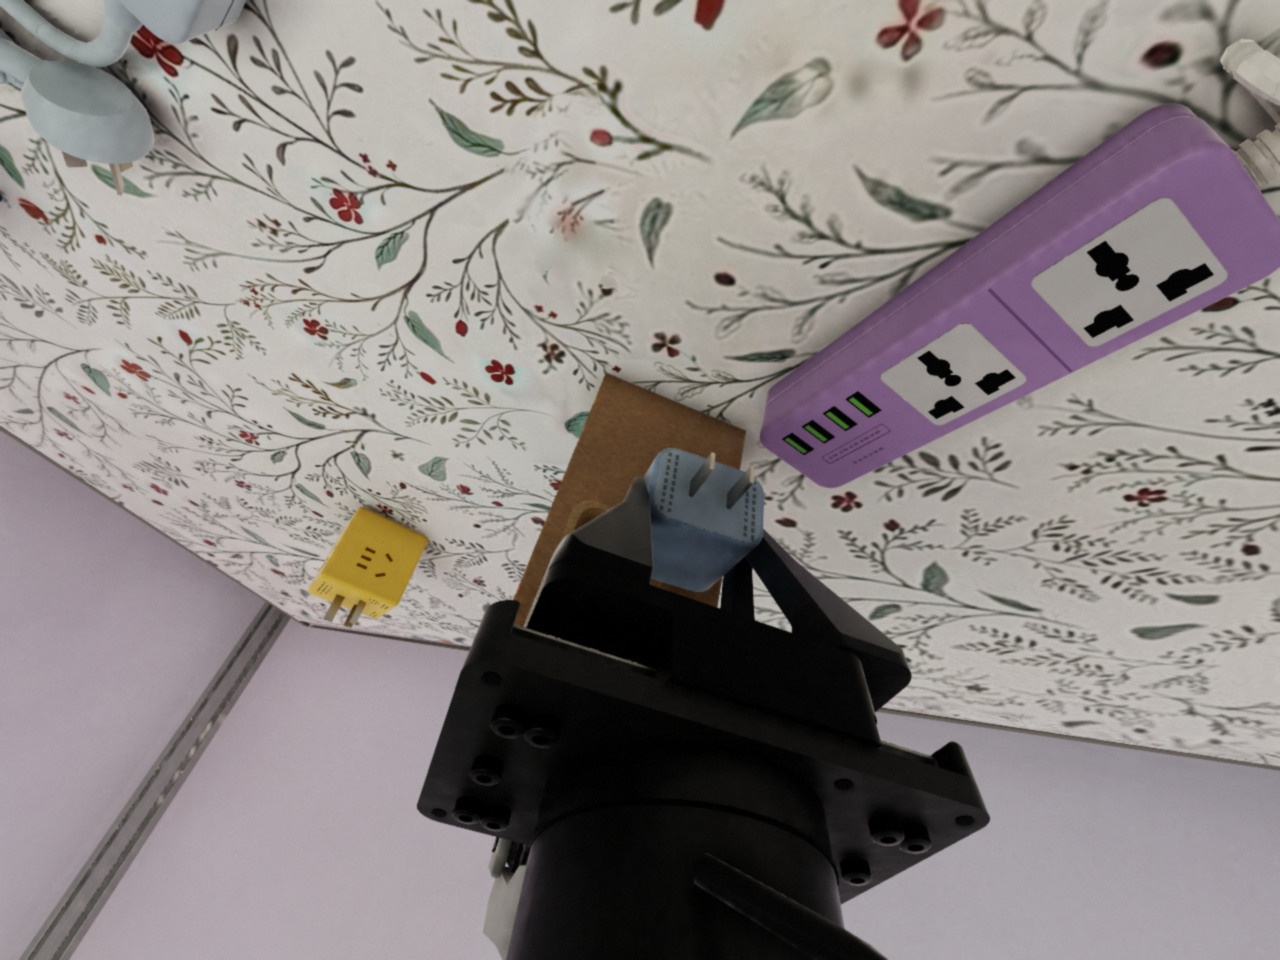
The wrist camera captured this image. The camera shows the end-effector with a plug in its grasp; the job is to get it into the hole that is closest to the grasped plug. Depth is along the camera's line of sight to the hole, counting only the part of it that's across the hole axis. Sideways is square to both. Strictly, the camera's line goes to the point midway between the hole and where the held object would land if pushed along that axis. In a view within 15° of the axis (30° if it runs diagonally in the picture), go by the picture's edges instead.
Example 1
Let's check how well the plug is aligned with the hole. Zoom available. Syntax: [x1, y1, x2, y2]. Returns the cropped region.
[490, 400, 760, 670]
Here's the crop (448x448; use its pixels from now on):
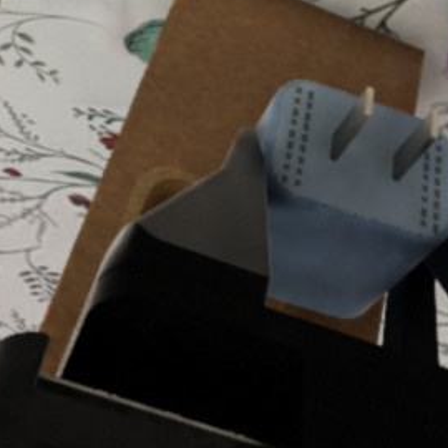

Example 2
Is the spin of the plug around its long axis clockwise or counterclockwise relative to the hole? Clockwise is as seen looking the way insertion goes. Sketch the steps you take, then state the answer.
Across its leading end, its midline runs from [211, 220] to [371, 270]
Matched to the hole, that would run from [213, 214] to [370, 275]
So it's rolled about 5° counterclockwise
=> counterclockwise

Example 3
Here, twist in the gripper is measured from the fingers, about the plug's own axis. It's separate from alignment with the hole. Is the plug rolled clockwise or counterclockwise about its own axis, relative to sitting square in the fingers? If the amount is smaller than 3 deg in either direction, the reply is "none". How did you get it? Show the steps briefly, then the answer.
Across its leading end, its midline runs from [211, 220] to [371, 270]
Square in the fingers, that would run from [212, 217] to [371, 273]
So it's rolled about 2° counterclockwise
=> none

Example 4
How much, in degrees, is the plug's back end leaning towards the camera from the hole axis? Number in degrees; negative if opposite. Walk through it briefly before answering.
If it were straight, the plug would be seen about 33° from end-on
It's seen about 34° from end-on
Its back end leans 34 - 33 = 1° away from the camera, so its leading end points towards the camera
=> -1

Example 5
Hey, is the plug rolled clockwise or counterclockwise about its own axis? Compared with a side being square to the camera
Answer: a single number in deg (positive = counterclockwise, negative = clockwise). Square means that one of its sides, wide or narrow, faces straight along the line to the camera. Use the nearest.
27

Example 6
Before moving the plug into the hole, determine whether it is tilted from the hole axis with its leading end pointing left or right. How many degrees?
0 deg

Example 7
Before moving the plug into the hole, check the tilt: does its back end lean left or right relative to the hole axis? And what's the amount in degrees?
0 deg
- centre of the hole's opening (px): [214, 249]
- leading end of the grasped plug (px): [293, 245]
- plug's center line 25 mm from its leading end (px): [336, 192]
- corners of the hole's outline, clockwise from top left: [156, 169], [302, 226], [277, 333], [117, 274]
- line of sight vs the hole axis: 30 deg
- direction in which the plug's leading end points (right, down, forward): [-0.31, 0.53, 0.79]
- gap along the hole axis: 18.5 mm
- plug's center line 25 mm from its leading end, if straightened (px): [335, 192]
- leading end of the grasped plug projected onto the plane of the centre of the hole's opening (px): [266, 278]
